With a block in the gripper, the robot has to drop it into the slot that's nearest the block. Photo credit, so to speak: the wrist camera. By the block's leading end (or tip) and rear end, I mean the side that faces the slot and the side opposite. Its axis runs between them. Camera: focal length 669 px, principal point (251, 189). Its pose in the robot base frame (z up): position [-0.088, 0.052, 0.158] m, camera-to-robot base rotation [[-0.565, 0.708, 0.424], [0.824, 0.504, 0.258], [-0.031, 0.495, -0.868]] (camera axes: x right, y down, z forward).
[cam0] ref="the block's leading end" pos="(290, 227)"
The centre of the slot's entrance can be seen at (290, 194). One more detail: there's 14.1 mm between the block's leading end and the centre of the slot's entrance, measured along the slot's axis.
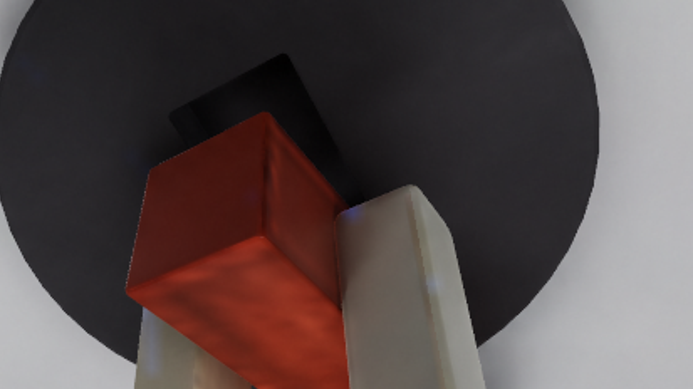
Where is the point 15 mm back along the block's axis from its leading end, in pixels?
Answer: (290, 286)
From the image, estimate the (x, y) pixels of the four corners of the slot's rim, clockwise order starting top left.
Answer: (165, 113), (285, 51), (401, 266), (293, 309)
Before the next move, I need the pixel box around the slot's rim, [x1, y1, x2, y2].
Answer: [165, 51, 401, 309]
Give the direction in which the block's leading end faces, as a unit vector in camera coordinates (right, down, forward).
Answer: [0.04, -0.73, 0.68]
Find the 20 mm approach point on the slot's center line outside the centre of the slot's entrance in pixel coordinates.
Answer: (292, 243)
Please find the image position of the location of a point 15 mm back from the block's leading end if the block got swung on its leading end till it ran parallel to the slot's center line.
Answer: (291, 270)
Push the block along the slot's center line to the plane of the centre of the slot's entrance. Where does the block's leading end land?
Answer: (288, 194)
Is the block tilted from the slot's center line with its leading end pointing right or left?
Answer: Right
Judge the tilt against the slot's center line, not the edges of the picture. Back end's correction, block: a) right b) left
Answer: a
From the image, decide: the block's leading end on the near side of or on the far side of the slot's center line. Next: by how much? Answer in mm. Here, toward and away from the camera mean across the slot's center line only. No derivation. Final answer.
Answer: 0.0 mm
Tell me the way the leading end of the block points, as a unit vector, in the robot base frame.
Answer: [-0.25, -0.16, -0.96]
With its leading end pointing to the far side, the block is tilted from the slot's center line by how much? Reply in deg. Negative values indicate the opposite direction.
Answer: -17
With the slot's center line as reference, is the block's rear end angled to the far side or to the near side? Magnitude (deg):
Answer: 17 degrees to the far side
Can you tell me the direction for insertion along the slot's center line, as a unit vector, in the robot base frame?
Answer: [0.00, 0.00, -1.00]
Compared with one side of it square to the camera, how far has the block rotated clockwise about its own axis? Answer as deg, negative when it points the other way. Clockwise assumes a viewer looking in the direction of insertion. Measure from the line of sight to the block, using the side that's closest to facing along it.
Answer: -32
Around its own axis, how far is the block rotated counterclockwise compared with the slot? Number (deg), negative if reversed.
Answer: 5
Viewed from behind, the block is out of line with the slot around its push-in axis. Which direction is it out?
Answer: Counterclockwise
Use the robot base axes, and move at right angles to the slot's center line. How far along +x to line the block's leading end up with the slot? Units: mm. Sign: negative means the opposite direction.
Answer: -0.2
